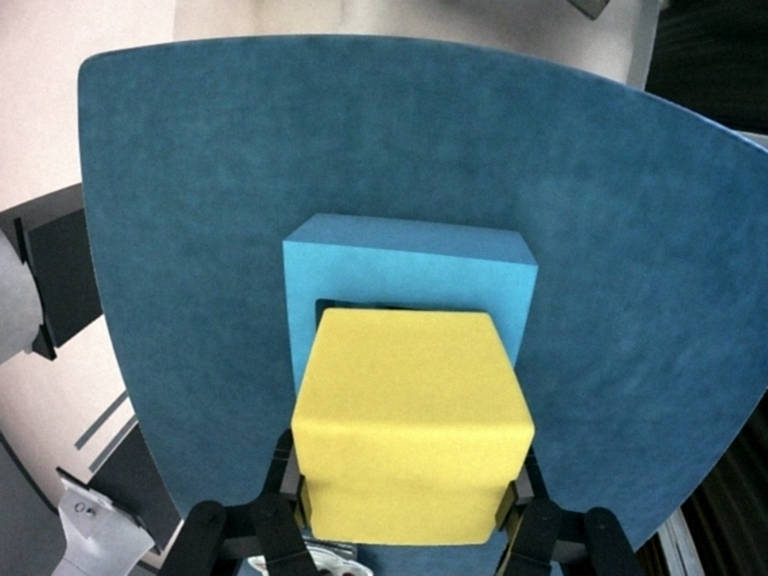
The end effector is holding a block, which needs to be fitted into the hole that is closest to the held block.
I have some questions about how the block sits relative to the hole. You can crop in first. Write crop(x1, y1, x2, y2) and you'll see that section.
crop(210, 210, 560, 560)
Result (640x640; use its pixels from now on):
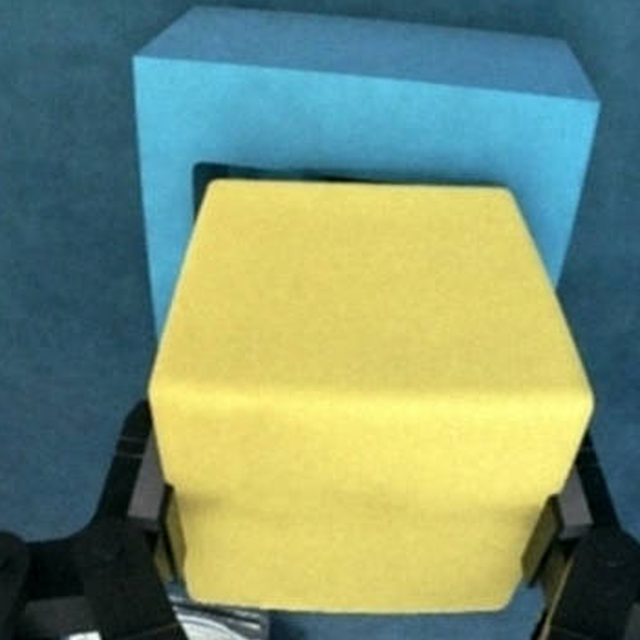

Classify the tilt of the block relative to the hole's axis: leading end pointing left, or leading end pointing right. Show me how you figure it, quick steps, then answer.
Leading end at (353, 301)
50 mm back along its center line: (354, 454)
If it were straight, that would be at (324, 451)
The difference has a component of 30.1 px right
At about 5.03 px/mm, that's 30.1 / 5.03 = 6.0 mm
Its rear end leans asin(6.0 / 50) = 7° that way, so its leading end points left
Final answer: Left

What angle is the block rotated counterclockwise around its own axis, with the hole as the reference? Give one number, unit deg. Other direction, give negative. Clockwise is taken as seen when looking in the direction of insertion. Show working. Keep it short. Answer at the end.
Across its leading end, its midline runs from (215, 295) to (489, 303)
Matched to the hole, that would run from (215, 293) to (488, 306)
So it's rolled about 1° counterclockwise
Final answer: 1

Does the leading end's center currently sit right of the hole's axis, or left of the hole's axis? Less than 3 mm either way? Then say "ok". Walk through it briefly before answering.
Leading end at (353, 301), hole at (322, 289)
Gap along the axis ≈ 11.4 mm
Pushed straight in, it lands at (358, 275)
Its miss has a component of 31.5 px right
Scale that way ≈ 3.71 px/mm
Offset = 31.5 / 3.71 = 8.5 mm
Final answer: Right

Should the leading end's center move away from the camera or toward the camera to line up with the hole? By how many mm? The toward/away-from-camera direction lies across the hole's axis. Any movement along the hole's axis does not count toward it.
7.3 mm away

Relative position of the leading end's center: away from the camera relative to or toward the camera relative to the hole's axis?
Toward

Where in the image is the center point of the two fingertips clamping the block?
(357, 418)

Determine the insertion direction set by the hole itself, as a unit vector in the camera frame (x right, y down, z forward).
[0.15, -0.42, 0.89]

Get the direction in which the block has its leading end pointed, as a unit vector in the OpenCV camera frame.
[0.03, -0.43, 0.90]

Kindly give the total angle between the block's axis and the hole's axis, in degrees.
7
